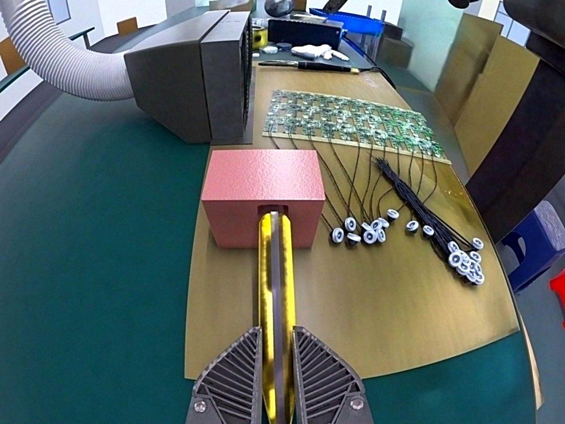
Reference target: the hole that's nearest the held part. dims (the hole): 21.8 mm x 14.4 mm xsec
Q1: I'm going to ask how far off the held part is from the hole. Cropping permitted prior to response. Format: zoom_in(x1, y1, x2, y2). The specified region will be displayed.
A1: zoom_in(200, 140, 390, 330)
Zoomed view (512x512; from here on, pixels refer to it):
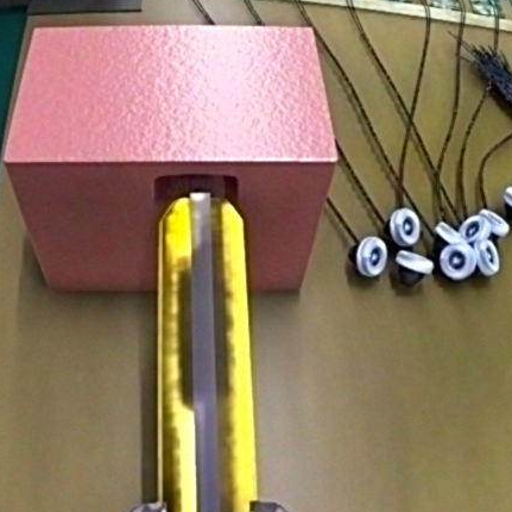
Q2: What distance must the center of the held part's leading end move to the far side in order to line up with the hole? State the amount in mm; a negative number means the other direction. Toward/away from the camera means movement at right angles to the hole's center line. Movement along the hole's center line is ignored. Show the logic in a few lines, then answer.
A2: Leading end at x=200, y=206, hole at x=196, y=192
Gap along the axis ≈ 8.0 mm
Pushed straight in, it lands at x=200, y=179
Its miss has a component of 12.6 px to the near side
Scale that way ≈ 2.49 px/mm
Offset = 12.6 / 2.49 = 5.1 mm
So: 5.1
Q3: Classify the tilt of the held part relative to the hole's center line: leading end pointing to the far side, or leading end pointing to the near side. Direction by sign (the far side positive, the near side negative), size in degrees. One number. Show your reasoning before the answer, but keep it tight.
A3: Leading end at x=200, y=206
50 mm back along its center line: x=205, y=419
If it were straight, that would be at x=205, y=415
The difference has a component of 5.5 px to the far side
At about 1.47 px/mm, that's 5.5 / 1.47 = 3.7 mm
Its tail end leans asin(3.7 / 50) = 4° that way, so its leading end points to the near side
So: -4
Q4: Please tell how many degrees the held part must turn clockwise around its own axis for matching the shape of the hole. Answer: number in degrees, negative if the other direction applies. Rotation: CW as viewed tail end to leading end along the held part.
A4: 2
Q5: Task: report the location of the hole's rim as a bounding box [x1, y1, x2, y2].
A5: [152, 174, 240, 209]
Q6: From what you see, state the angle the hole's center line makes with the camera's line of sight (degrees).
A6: 53°
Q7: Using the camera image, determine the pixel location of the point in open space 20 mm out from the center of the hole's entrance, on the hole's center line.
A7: x=197, y=262
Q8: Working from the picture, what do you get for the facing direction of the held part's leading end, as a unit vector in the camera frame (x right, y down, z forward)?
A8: [-0.03, -0.85, 0.53]
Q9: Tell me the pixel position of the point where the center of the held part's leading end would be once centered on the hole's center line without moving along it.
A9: x=196, y=219
